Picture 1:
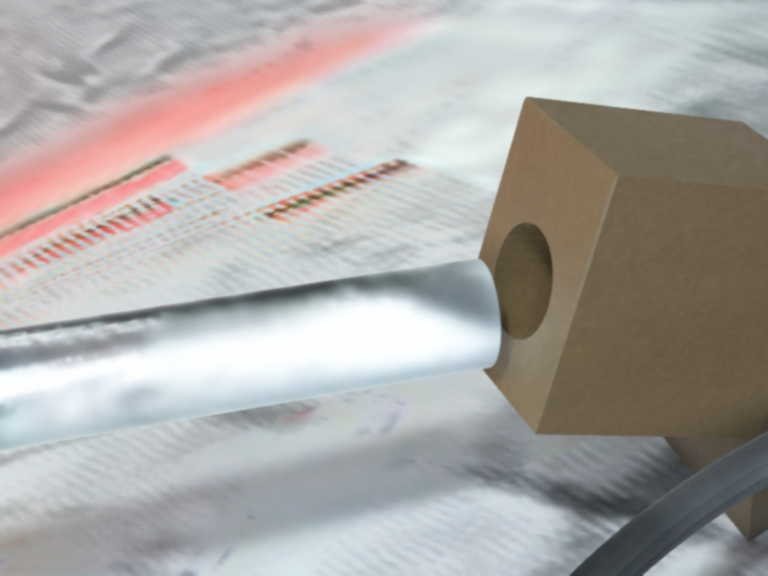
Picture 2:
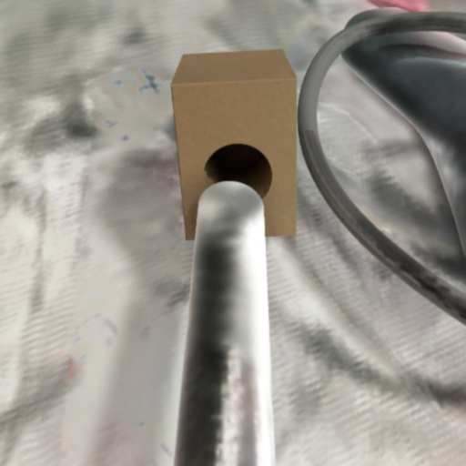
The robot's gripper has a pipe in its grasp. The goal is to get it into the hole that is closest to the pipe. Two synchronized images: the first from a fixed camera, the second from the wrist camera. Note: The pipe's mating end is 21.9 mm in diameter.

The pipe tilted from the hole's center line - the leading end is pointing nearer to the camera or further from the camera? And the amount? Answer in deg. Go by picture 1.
8° nearer
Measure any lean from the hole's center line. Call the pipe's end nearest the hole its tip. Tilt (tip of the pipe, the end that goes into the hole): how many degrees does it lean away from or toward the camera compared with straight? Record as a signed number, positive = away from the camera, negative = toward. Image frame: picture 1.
-8°
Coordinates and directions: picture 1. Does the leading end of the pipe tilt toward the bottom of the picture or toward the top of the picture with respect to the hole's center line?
up
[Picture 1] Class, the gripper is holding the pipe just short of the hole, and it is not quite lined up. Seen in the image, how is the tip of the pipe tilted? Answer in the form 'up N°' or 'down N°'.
up 11°
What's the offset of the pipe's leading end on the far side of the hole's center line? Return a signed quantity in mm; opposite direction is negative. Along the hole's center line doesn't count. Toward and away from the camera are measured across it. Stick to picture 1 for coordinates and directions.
6.1
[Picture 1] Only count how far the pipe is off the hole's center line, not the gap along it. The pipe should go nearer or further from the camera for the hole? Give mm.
Nearer, 6.1 mm.
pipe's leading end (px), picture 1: (487, 312)
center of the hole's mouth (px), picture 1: (522, 281)
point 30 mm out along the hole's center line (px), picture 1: (384, 272)
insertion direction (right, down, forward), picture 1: [0.90, 0.05, 0.43]
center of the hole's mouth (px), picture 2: (237, 177)
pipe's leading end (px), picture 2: (230, 206)
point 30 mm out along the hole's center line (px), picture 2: (239, 216)
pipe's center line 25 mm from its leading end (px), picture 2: (229, 258)
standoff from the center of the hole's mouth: 4.1 mm
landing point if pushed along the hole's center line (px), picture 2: (230, 201)
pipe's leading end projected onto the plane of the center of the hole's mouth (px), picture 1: (505, 313)
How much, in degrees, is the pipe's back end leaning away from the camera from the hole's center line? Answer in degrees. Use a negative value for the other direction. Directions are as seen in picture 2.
14
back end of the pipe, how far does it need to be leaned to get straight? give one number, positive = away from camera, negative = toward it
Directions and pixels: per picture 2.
-14°
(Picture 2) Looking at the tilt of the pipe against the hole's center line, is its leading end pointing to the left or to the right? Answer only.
right
